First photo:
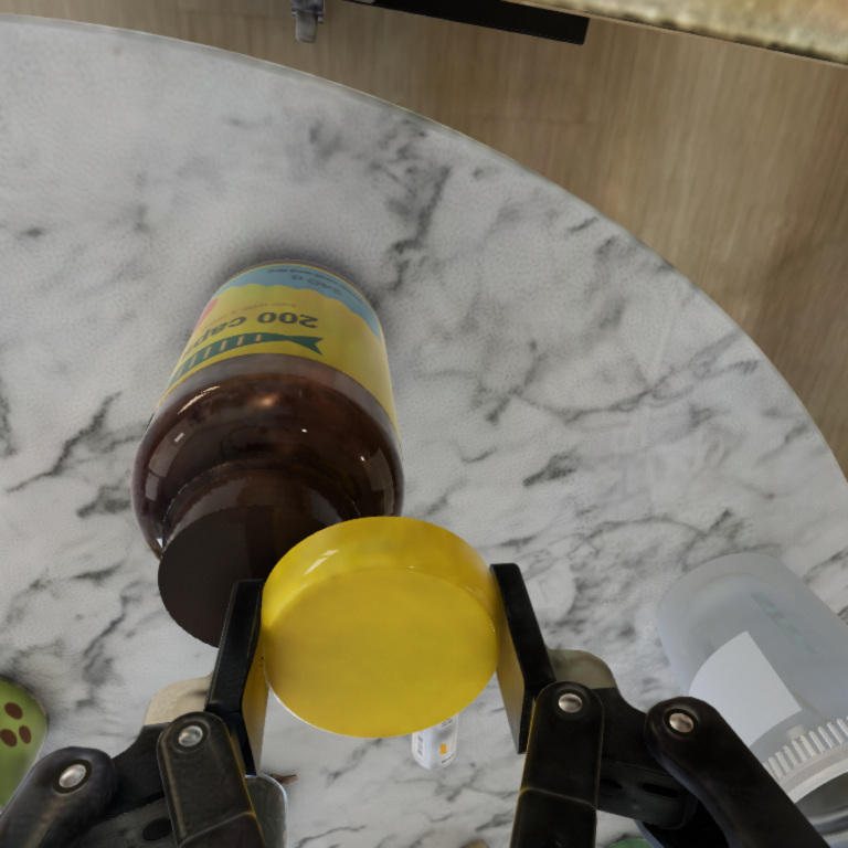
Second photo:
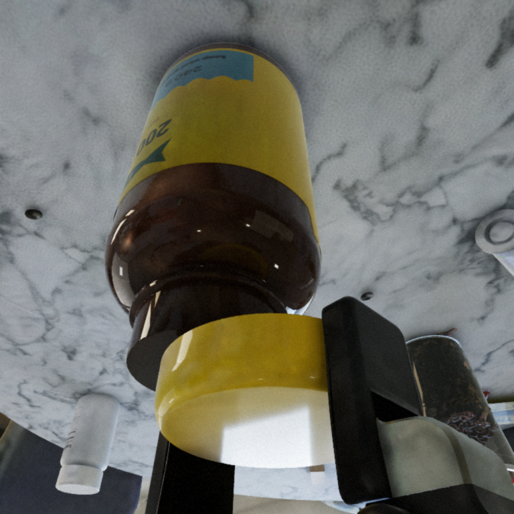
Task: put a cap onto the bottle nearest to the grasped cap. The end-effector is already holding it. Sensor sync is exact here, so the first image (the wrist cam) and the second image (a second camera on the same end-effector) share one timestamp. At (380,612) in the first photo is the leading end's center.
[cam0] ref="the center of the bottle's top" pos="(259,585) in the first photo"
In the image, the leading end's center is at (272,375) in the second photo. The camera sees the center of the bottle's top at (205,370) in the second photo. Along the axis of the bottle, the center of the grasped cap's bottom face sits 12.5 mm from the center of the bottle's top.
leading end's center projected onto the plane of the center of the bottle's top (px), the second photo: (271,333)
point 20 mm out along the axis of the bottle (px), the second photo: (199,435)
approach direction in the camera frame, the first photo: [-0.11, -0.48, 0.87]
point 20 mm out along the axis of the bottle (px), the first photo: (251,645)
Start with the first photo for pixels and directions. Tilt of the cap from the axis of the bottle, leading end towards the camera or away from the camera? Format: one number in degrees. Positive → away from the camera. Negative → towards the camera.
0
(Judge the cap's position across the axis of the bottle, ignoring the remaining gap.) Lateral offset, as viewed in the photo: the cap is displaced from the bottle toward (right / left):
Right
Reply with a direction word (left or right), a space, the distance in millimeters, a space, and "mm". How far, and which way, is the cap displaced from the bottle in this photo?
right 29.3 mm
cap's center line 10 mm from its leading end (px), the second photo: (272,414)
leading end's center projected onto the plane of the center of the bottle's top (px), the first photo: (377,577)
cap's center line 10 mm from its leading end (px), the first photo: (381,643)
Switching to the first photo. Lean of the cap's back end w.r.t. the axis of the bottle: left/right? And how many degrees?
1° left
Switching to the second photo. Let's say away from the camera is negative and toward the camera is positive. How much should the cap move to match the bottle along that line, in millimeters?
-22.7 mm
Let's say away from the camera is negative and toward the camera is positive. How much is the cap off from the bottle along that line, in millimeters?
+22.7 mm
